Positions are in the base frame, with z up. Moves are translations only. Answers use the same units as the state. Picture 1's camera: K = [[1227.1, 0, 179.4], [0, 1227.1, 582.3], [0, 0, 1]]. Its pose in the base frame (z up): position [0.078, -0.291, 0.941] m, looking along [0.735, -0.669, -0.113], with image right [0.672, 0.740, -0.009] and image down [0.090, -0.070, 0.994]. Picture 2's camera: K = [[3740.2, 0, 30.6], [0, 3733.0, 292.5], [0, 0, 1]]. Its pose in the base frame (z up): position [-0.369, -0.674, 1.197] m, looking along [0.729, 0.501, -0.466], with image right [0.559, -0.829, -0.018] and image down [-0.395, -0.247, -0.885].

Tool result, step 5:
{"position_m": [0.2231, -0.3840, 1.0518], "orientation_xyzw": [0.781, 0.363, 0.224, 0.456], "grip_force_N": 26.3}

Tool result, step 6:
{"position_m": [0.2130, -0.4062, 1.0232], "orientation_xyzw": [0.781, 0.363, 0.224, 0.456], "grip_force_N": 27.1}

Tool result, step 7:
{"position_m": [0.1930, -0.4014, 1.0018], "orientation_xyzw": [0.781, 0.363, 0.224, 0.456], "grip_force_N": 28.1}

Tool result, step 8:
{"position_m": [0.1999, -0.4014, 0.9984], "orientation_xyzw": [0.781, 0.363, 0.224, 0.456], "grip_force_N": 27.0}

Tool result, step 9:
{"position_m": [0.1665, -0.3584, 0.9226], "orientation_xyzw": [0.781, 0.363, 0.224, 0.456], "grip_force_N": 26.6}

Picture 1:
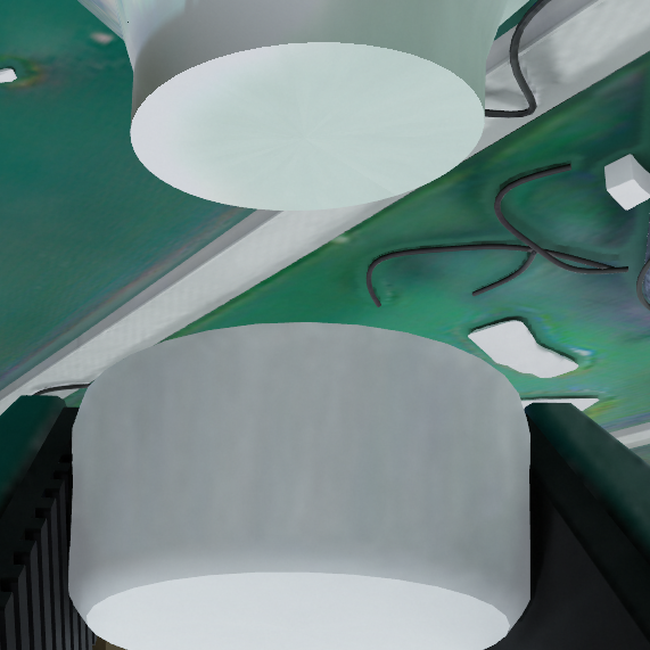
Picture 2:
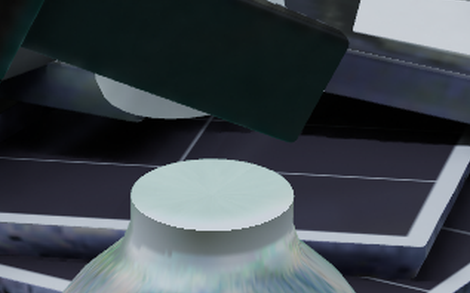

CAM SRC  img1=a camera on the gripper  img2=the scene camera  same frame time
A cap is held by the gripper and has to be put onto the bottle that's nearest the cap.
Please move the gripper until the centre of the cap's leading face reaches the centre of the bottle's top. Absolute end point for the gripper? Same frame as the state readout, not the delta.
[0.1699, -0.3600, 0.8965]
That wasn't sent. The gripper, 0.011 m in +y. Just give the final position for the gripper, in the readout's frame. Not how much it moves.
[0.1665, -0.3474, 0.9226]
